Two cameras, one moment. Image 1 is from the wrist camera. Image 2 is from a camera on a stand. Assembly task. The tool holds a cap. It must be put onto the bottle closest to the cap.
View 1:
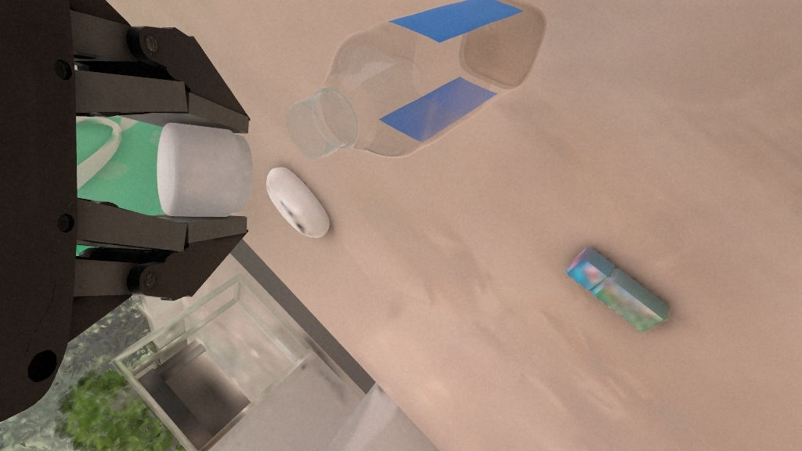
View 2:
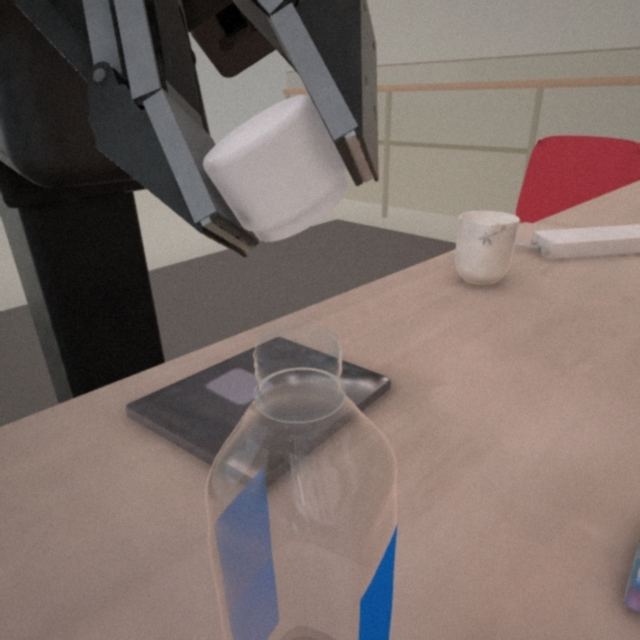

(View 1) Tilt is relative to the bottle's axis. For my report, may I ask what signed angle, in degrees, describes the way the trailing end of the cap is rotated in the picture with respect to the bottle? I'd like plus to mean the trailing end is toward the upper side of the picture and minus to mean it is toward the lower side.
+29°
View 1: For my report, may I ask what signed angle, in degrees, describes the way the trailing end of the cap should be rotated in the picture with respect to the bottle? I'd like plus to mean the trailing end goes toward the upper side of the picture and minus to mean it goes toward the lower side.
-29°
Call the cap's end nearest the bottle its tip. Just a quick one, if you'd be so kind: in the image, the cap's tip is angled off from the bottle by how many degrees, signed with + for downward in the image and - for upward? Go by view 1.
+29°
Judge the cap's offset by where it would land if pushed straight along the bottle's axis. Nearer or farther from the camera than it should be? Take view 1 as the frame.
nearer
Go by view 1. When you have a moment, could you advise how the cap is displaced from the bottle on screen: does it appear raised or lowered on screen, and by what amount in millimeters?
Lowered, 3.7 mm
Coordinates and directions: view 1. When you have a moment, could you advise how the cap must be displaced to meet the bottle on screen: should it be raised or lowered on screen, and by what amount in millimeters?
Raised, 3.7 mm
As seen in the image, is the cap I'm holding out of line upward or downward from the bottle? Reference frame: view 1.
downward
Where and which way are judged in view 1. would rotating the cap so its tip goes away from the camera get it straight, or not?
yes
